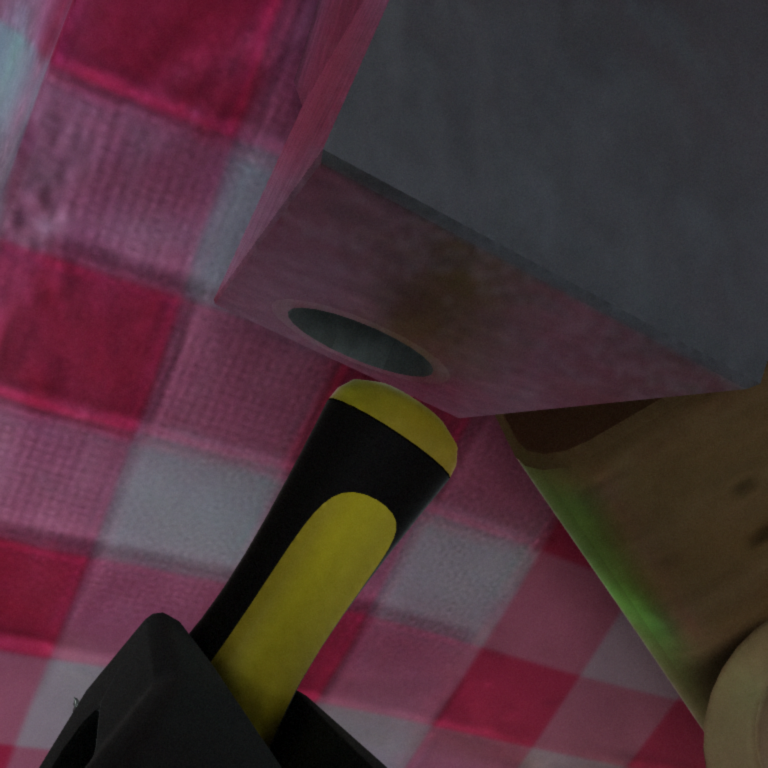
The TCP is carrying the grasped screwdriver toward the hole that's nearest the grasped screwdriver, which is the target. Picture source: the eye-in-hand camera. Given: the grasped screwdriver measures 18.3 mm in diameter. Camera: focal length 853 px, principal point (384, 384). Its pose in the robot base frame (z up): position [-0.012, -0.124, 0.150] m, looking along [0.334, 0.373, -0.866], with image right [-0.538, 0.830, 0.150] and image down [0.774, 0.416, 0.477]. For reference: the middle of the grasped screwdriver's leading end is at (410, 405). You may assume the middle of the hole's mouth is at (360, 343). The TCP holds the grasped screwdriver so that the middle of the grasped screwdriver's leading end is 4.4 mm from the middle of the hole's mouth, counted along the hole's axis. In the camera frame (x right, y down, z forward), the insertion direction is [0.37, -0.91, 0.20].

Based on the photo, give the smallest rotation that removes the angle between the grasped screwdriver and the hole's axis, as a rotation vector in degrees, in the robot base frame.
[-6, -5, 9]
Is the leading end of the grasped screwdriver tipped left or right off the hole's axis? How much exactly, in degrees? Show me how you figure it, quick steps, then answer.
Leading end at (410, 405)
30 mm back along its center line: (278, 608)
If it were straight, that would be at (321, 630)
The difference has a component of 48.2 px left
At about 8.22 px/mm, that's 48.2 / 8.22 = 5.9 mm
Its tail end leans asin(5.9 / 30) = 11° that way, so its leading end points right
=> 11 degrees right
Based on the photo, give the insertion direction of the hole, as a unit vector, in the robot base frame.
[-0.84, 0.00, -0.55]
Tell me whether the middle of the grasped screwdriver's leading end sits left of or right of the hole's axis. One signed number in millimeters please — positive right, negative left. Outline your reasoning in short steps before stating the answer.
Leading end at (410, 405), hole at (360, 343)
Gap along the axis ≈ 4.4 mm
Pushed straight in, it lands at (422, 374)
Its miss has a component of 69.3 px right
Scale that way ≈ 7.83 px/mm
Offset = 69.3 / 7.83 = 8.9 mm
=> 8.9
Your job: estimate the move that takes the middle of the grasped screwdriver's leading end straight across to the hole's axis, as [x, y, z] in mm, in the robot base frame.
[0.4, -9.3, -0.6]
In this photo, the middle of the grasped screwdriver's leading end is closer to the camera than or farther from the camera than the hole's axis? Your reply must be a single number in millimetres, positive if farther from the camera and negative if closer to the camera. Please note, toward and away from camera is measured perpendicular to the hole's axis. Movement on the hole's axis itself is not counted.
2.8
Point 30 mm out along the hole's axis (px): (266, 570)
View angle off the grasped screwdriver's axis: 80 degrees
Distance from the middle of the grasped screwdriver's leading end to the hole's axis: 9.3 mm
